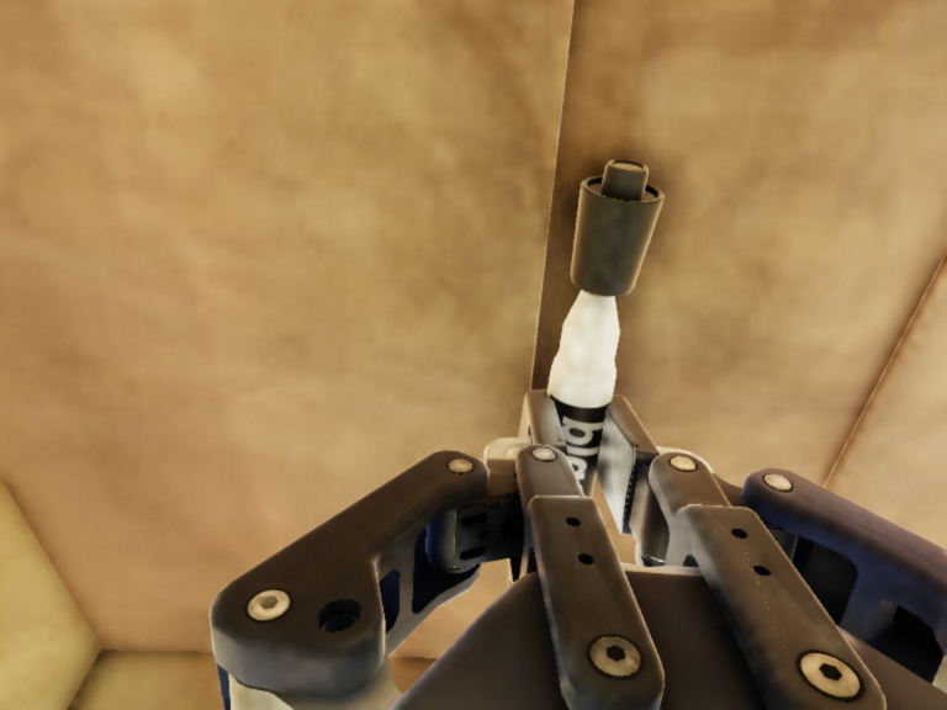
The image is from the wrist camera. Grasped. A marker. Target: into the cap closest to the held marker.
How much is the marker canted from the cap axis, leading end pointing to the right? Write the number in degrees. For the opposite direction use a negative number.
-2

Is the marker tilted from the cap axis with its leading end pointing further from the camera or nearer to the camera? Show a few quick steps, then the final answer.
Leading end at [598, 291]
50 mm back along its center line: [567, 456]
If it were straight, that would be at [564, 440]
The difference has a component of 15.7 px nearer to the camera
At about 2.29 px/mm, that's 15.7 / 2.29 = 6.9 mm
Its tail end leans asin(6.9 / 50) = 8° that way, so its leading end points further from the camera
Final answer: further
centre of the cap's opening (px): [601, 280]
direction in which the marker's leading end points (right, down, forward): [0.08, -0.90, -0.44]
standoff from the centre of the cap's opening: 4.2 mm
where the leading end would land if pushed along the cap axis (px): [601, 276]
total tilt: 8 deg
